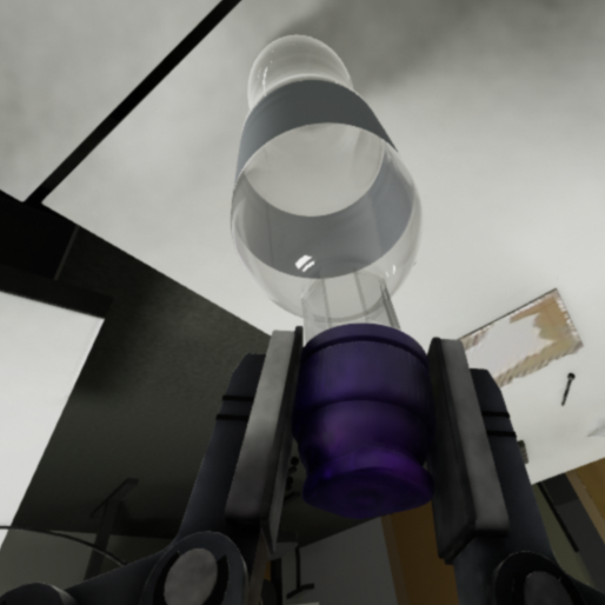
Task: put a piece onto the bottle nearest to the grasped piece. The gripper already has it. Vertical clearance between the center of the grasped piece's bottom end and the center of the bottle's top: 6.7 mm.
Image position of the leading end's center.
x=363, y=367
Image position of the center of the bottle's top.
x=357, y=352
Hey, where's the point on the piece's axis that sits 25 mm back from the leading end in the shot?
x=363, y=477
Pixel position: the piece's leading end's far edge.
x=370, y=403
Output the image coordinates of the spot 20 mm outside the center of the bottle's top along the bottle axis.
x=374, y=427
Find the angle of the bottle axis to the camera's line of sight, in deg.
57°
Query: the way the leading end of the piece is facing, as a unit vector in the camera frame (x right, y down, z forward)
[0.03, -0.61, 0.80]
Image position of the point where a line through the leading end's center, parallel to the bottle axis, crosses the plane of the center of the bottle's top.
x=358, y=344
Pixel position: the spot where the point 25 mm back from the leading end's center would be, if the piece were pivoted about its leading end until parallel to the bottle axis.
x=388, y=479
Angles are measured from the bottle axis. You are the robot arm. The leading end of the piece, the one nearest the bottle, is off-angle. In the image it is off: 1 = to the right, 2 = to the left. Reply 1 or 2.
1
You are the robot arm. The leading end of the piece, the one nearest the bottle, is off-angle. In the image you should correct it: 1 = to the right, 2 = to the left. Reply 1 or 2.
2
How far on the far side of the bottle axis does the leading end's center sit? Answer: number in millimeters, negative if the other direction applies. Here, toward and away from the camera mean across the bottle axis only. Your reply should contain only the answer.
-3.6
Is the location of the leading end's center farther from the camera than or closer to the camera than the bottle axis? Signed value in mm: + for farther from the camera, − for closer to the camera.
-3.6
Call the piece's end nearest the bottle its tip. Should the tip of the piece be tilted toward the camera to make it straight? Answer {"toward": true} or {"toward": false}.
{"toward": true}
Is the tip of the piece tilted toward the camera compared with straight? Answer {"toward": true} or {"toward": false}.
{"toward": false}
